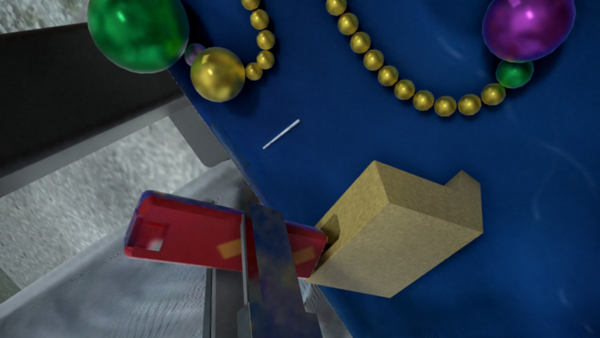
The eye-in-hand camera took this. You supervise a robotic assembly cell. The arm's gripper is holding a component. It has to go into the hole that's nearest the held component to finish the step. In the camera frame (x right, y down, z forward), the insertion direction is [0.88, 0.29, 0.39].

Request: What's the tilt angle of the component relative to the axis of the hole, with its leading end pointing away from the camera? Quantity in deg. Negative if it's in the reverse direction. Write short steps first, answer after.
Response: If it were straight, the component would be seen about 61° from end-on
It's seen about 51° from end-on
Its back end leans 61 - 51 = 10° nearer to the camera, so its leading end points further from the camera
Answer: +10
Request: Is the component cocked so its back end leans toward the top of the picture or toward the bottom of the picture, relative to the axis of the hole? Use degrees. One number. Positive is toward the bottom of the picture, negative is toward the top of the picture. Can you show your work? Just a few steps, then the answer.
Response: Leading end at (315, 254)
50 mm back along its center line: (215, 236)
If it were straight, that would be at (209, 230)
The difference has a component of 4.0 px toward the bottom of the picture
At about 2.62 px/mm, that's 4.0 / 2.62 = 1.5 mm
Its back end leans asin(1.5 / 50) = 2° that way, so its leading end points toward the top of the picture
Answer: +2
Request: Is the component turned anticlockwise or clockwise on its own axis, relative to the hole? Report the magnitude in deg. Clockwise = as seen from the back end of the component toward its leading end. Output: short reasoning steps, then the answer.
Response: Across its leading end, its midline runs from (306, 275) to (325, 232)
Matched to the hole, that would run from (301, 265) to (331, 242)
So it's rolled about 30° anticlockwise
Answer: Anticlockwise, 30°
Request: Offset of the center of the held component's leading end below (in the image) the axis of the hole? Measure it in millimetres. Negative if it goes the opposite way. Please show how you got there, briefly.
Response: Leading end at (315, 254), hole at (323, 239)
Gap along the axis ≈ 2.3 mm
Pushed straight in, it lands at (320, 255)
Its miss has a component of 16.4 px toward the bottom of the picture
Scale that way ≈ 2.2 px/mm
Offset = 16.4 / 2.2 = 7.5 mm
Answer: +7.5
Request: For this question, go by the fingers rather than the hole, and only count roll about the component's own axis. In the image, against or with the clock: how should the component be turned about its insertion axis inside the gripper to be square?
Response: with the clock
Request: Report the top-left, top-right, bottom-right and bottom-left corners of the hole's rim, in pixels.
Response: (336, 211), (341, 236), (311, 266), (308, 241)
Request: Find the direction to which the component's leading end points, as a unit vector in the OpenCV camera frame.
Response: [0.79, 0.27, 0.55]
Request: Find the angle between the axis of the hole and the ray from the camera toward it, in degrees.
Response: 61°
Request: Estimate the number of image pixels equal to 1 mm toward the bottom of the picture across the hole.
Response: 2.2
